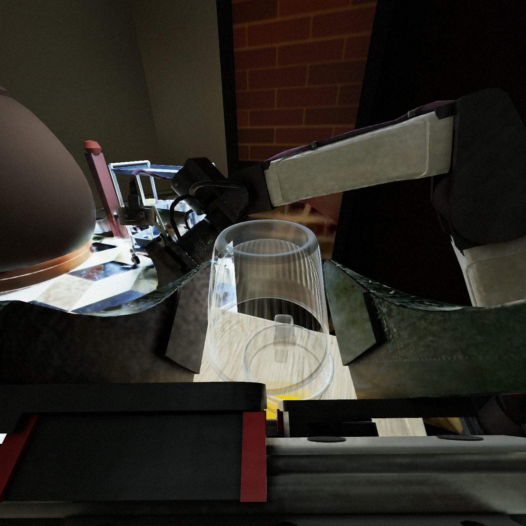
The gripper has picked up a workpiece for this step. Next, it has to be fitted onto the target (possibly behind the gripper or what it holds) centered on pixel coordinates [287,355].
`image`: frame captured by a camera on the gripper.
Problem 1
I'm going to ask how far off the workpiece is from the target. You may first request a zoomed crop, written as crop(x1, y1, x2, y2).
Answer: crop(110, 190, 420, 500)
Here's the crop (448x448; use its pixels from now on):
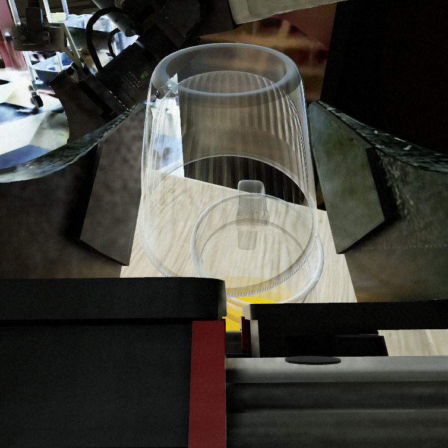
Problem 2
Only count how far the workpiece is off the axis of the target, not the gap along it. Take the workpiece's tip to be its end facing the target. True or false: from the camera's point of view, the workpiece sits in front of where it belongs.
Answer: True
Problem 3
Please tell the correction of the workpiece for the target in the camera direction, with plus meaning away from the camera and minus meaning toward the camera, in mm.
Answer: +8.7 mm
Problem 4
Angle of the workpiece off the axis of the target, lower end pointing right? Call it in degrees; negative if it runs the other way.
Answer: 1
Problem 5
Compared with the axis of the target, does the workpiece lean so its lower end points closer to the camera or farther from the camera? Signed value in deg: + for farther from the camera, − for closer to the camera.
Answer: 1
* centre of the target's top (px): [256, 239]
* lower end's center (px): [227, 208]
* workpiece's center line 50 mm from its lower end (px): [226, 126]
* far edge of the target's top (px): [256, 192]
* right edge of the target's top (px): [323, 246]
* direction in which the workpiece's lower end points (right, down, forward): [0.02, 0.87, 0.50]
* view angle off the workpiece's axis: 42 degrees
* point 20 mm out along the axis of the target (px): [258, 215]
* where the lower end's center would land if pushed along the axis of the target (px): [226, 250]
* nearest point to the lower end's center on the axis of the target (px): [259, 198]
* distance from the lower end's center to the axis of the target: 18.6 mm
